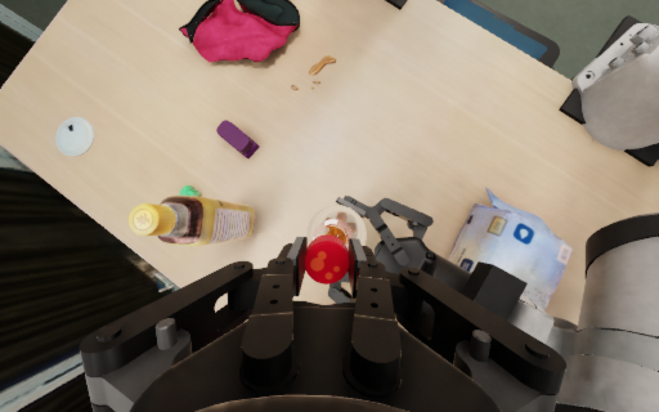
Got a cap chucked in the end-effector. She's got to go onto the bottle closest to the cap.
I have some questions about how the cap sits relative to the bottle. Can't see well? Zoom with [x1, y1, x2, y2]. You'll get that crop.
[270, 200, 400, 330]
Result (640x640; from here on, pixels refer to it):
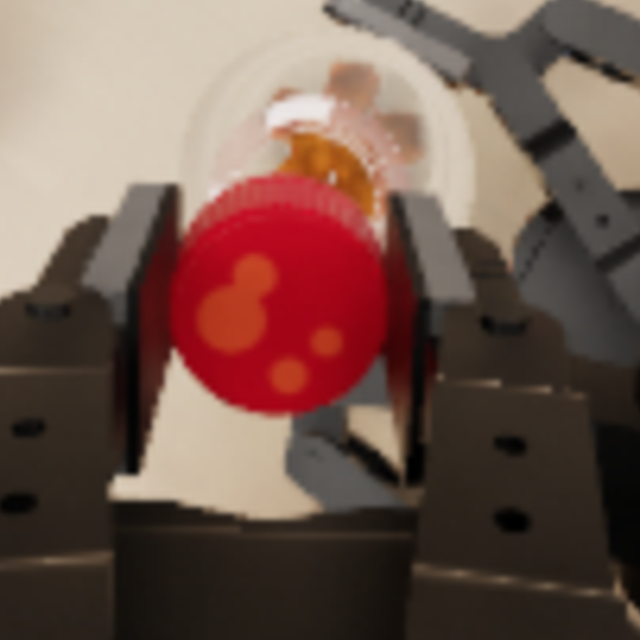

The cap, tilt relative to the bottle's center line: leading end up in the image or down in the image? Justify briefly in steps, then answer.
Leading end at [280, 273]
10 mm back along its center line: [280, 299]
If it were straight, that would be at [275, 283]
The difference has a component of 15.7 px down in the image
At about 7.59 px/mm, that's 15.7 / 7.59 = 2.1 mm
Its rear end leans asin(2.1 / 10) = 12° that way, so its leading end points up in the image
=> Up

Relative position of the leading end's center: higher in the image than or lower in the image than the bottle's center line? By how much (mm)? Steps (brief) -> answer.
Leading end at [280, 273], bottle at [304, 205]
Gap along the axis ≈ 8.8 mm
Pushed straight on, it lands at [283, 264]
Its miss has a component of 59.3 px down in the image
Scale that way ≈ 6.73 px/mm
Offset = 59.3 / 6.73 = 8.8 mm
=> 8.8 mm lower
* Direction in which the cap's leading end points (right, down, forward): [-0.01, -0.14, 0.99]
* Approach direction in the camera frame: [0.05, 0.07, 1.00]
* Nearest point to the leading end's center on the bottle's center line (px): [301, 210]
